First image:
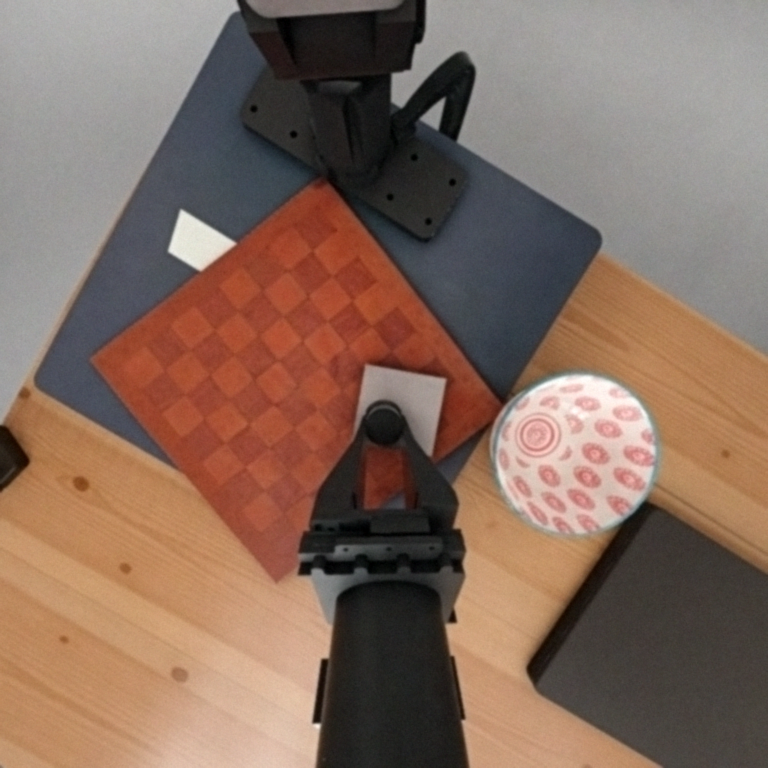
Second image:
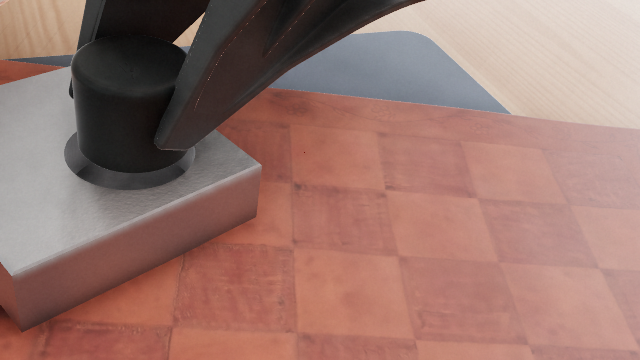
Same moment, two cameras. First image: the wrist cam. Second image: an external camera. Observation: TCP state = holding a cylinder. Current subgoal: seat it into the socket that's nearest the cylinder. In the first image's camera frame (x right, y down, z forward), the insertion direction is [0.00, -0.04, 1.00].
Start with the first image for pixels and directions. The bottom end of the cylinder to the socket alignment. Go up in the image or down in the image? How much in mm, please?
Up, 1.9 mm
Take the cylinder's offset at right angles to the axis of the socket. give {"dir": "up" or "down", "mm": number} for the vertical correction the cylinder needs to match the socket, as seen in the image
{"dir": "up", "mm": 1.9}
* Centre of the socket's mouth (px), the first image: (383, 418)
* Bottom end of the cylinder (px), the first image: (383, 421)
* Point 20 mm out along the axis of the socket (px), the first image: (383, 423)
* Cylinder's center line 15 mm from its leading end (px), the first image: (383, 425)
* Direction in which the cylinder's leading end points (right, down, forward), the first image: [0.00, -0.04, 1.00]
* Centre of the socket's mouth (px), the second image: (131, 150)
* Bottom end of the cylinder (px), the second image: (135, 140)
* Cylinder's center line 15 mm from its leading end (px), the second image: (134, 91)
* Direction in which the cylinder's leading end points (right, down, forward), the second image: [-0.14, 0.78, 0.61]
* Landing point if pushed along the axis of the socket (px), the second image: (135, 146)
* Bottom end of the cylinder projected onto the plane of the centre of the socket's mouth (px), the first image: (383, 421)
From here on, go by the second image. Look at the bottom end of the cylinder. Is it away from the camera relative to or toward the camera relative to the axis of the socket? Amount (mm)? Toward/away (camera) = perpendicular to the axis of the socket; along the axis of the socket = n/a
Away, 1.5 mm
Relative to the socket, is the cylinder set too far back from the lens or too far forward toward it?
Too far back from the lens, 1.5 mm.
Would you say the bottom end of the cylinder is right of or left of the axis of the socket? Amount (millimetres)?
Right, 1.2 mm
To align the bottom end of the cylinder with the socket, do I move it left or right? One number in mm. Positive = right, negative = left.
-1.2
